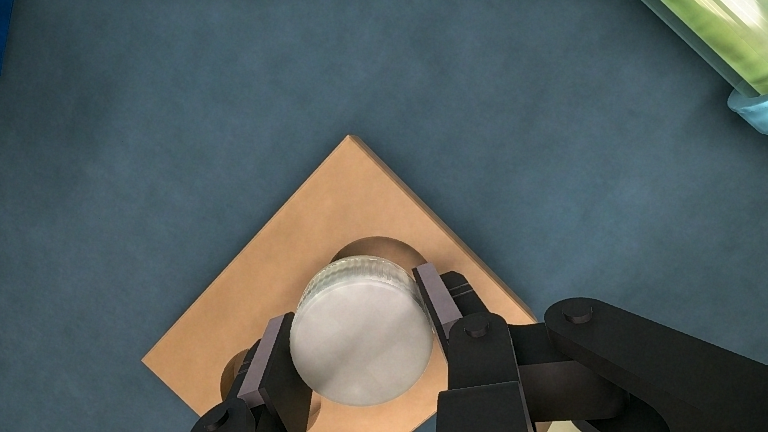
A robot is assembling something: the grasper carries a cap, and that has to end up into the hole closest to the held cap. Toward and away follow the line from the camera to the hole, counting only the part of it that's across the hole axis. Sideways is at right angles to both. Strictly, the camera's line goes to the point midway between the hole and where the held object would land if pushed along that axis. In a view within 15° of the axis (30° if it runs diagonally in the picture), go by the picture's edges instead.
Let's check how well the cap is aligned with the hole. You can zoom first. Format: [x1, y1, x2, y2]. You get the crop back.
[320, 200, 530, 410]
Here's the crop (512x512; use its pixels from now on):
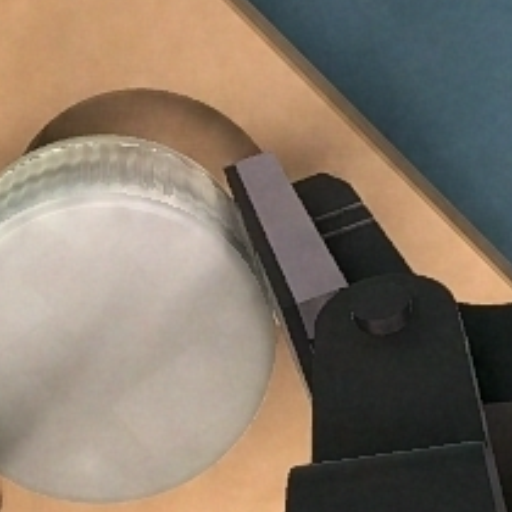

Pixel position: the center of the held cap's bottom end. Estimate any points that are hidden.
x=104, y=281

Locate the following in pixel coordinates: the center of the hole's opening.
x=144, y=226

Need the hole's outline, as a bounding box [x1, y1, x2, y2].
[7, 88, 286, 357]

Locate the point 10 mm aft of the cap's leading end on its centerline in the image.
x=103, y=318

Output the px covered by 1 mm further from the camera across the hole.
6.1

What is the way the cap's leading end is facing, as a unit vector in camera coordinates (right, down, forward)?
[-0.05, -0.20, 0.98]

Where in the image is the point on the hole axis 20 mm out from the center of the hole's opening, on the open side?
x=123, y=282

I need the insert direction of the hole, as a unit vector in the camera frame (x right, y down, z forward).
[0.13, -0.17, 0.98]

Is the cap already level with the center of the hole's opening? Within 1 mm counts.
no

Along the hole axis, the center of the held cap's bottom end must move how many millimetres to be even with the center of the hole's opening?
19.9 mm

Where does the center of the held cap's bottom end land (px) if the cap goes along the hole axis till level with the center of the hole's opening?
x=127, y=225

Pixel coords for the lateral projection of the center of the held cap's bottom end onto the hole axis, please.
x=123, y=281

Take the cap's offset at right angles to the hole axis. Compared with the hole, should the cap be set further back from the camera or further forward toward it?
Further forward

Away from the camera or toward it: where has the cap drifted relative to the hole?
Away from it

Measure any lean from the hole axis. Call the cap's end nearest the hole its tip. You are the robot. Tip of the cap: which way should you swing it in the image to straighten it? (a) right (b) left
a

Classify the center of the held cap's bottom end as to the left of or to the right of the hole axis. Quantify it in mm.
left, 2.4 mm

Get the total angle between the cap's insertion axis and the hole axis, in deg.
10.0°
